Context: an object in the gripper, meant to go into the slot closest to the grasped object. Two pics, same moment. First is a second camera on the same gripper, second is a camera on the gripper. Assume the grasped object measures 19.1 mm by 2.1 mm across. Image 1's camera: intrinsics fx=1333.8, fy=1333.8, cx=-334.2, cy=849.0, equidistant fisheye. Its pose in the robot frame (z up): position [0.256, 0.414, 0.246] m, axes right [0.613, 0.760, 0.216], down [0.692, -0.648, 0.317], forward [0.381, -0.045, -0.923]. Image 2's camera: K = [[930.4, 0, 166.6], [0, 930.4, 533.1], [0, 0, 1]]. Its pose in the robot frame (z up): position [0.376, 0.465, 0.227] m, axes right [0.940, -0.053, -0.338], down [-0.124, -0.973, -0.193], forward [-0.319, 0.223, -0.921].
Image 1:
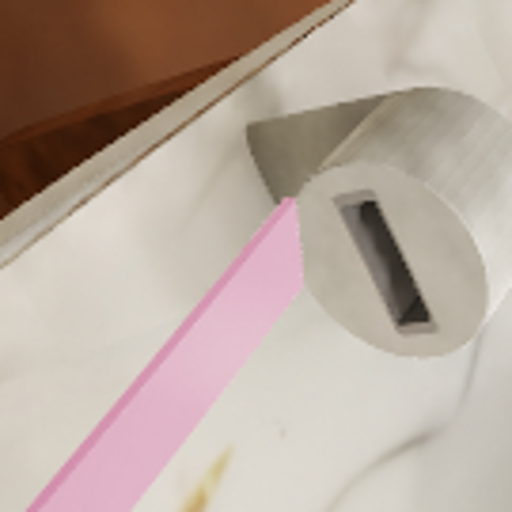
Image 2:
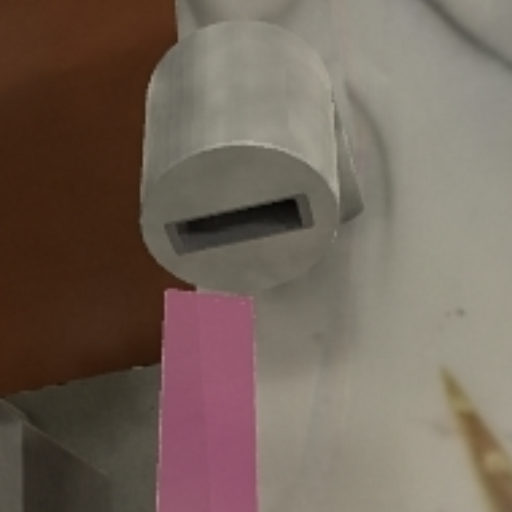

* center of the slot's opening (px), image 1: [386, 264]
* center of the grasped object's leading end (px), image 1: [295, 241]
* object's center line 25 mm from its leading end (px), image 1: [240, 311]
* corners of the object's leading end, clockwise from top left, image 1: [286, 194], [297, 196], [304, 285], [294, 283]
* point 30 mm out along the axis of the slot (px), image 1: [316, 349]
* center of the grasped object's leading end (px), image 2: [209, 295]
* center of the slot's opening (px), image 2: [238, 225]
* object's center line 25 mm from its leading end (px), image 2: [208, 385]
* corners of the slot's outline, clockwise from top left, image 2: [174, 224], [295, 197], [303, 226], [185, 251]
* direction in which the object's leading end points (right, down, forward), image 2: [0.03, -0.86, 0.50]
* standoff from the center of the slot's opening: 5 mm
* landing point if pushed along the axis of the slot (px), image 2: [209, 276]
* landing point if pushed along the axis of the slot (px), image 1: [308, 227]
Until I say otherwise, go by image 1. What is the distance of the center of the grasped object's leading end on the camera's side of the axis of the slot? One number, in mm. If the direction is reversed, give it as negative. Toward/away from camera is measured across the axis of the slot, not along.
-6
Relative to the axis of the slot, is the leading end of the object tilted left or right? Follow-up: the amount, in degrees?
3° left
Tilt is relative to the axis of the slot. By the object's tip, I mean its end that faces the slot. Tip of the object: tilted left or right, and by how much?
Left by 3°
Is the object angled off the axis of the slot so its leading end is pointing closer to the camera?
no
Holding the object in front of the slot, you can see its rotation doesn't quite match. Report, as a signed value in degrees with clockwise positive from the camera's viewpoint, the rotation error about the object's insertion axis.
+26 degrees
